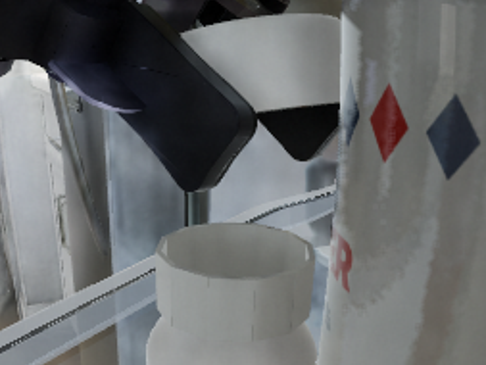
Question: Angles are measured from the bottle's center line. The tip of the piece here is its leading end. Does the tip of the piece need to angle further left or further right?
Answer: Further left

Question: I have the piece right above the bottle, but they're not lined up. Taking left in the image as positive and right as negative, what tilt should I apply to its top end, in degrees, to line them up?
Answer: -10°

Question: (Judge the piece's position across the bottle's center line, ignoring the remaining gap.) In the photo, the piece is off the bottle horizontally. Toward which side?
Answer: The right side

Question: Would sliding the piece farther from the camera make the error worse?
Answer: Yes

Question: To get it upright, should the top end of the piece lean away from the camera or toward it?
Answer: toward

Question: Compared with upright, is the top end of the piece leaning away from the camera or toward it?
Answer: away

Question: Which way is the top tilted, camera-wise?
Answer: Away from the camera.
